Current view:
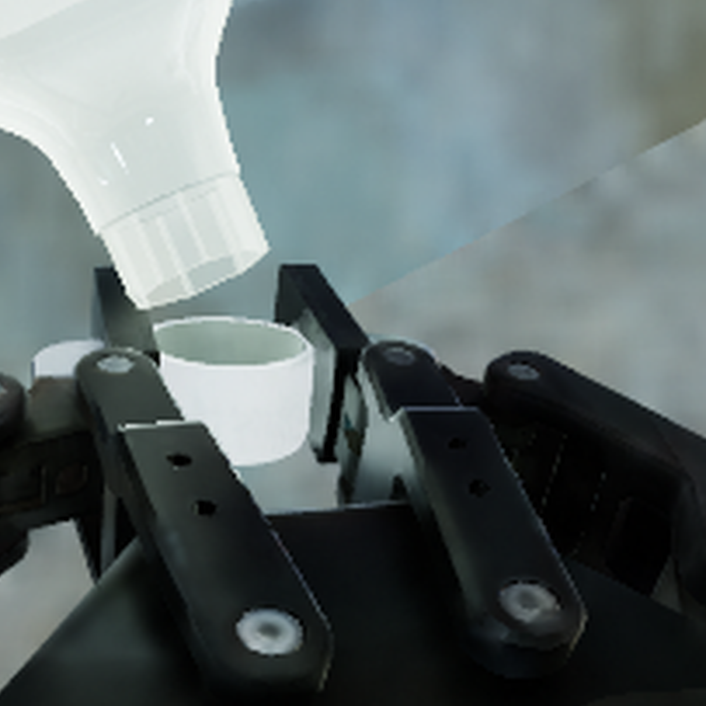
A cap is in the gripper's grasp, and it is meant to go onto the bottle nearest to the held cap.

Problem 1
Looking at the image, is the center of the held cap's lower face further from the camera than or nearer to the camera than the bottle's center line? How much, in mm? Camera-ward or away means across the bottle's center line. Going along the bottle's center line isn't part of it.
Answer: Hard to tell from this view: probably between 2.0 mm nearer and 12.0 mm further. A closer look or another angle would help.

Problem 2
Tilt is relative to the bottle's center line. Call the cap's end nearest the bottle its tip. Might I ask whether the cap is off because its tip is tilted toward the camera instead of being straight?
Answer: Yes
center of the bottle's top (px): (199, 276)
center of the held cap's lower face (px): (226, 341)
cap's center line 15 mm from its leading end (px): (221, 423)
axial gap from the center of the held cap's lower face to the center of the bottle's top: 12.0 mm
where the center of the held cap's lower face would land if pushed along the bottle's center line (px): (199, 276)
